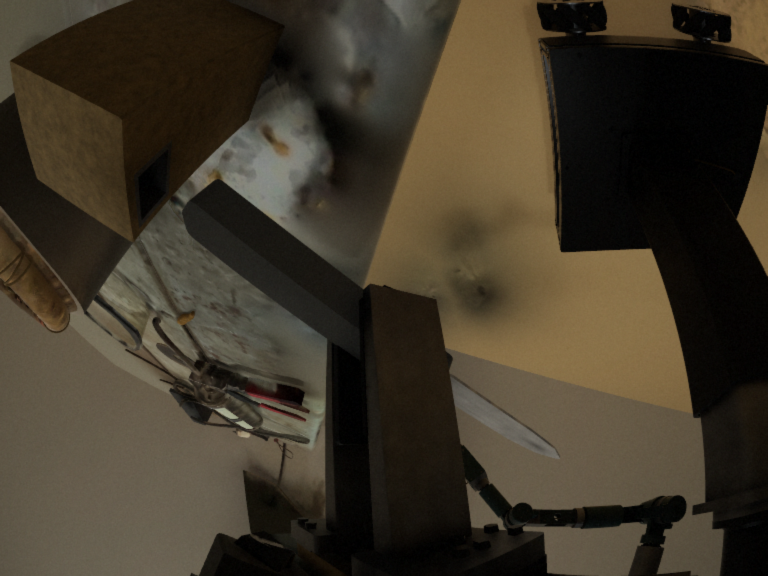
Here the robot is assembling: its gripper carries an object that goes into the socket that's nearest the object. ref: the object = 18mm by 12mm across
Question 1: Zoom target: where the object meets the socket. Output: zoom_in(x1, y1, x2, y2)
zoom_in(20, 60, 320, 360)
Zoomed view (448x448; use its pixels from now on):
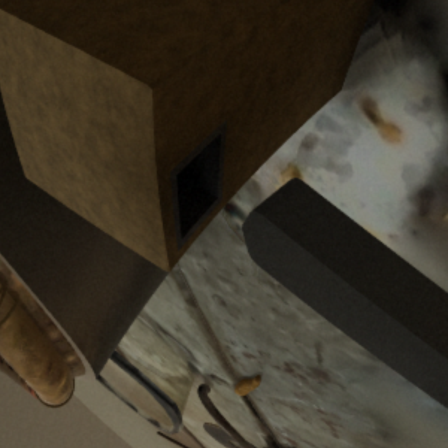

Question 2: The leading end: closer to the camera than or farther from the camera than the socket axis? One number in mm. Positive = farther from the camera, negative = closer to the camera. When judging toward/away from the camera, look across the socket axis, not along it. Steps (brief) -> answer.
Leading end at x=261, y=210, socket at x=199, y=187
Gap along the axis ≈ 10.6 mm
Pushed straight in, it lands at x=223, y=188
Its miss has a component of 21.0 px farther from the camera
Scale that way ≈ 1.85 px/mm
Offset = 21.0 / 1.85 = 11.4 mm
So: +11.4

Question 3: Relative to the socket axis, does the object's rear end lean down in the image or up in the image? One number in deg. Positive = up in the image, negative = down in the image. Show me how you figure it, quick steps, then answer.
Leading end at x=261, y=210
30 mm back along its center line: x=368, y=294
If it were straight, that would be at x=380, y=277
The difference has a component of 20.9 px down in the image
At about 4.89 px/mm, that's 20.9 / 4.89 = 4.3 mm
Its rear end leans asin(4.3 / 30) = 8° that way, so its leading end points up in the image
So: -8

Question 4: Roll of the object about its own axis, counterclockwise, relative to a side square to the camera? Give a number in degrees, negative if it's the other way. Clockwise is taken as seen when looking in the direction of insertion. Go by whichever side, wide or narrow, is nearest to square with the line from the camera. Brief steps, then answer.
Across its leading end, its midline runs from x=241, y=227 to x=280, y=194
Square to the camera, that would run from x=244, y=233 to x=278, y=187
So it's rolled about 31° clockwise
So: -31

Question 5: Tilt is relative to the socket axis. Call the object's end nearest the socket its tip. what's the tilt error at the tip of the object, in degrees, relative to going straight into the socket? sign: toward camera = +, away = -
-6°
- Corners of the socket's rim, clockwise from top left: x=176, y=175, x=221, y=132, x=218, y=197, x=181, y=239
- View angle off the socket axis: 65°
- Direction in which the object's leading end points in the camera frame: [-0.78, -0.59, -0.20]
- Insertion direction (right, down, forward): [-0.83, -0.46, -0.30]
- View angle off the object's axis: 67°
